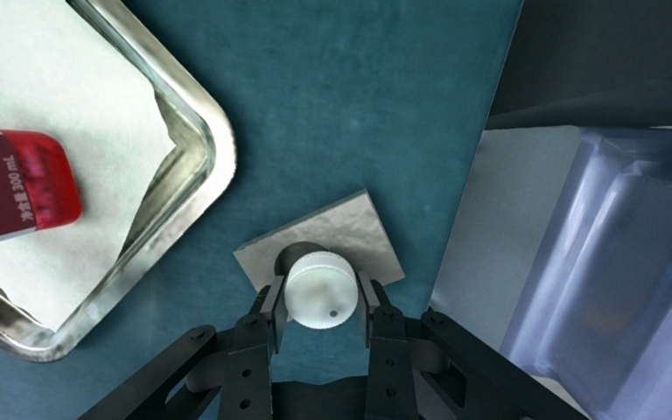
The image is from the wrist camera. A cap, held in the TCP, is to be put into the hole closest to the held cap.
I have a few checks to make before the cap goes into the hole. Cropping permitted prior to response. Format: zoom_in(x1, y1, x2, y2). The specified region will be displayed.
zoom_in(220, 190, 380, 350)
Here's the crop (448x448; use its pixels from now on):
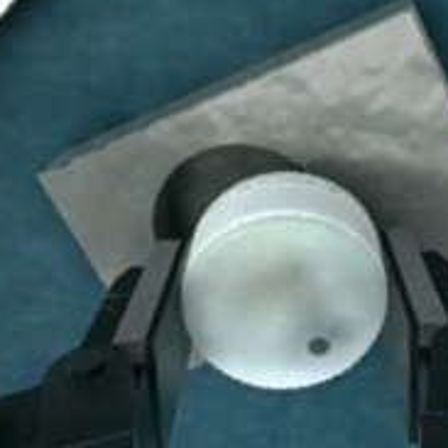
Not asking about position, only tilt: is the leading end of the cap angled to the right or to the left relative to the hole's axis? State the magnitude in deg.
left, 6°
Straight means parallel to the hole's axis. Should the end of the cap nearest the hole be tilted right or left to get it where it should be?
right
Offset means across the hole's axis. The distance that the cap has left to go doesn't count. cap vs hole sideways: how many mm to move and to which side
11 mm, left
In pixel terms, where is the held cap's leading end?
(285, 254)
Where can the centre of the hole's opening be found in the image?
(242, 228)
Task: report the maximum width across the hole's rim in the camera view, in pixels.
183 px
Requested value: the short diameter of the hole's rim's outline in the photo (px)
161 px
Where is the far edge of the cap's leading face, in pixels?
(264, 331)
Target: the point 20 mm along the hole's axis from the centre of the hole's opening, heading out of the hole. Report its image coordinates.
(225, 281)
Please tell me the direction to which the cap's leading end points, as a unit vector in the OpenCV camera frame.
[-0.05, -0.28, 0.96]
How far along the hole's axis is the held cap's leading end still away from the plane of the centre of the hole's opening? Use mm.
6 mm
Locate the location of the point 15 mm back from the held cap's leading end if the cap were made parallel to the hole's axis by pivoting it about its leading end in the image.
(277, 296)
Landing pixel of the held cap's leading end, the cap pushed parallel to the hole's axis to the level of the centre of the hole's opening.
(288, 240)
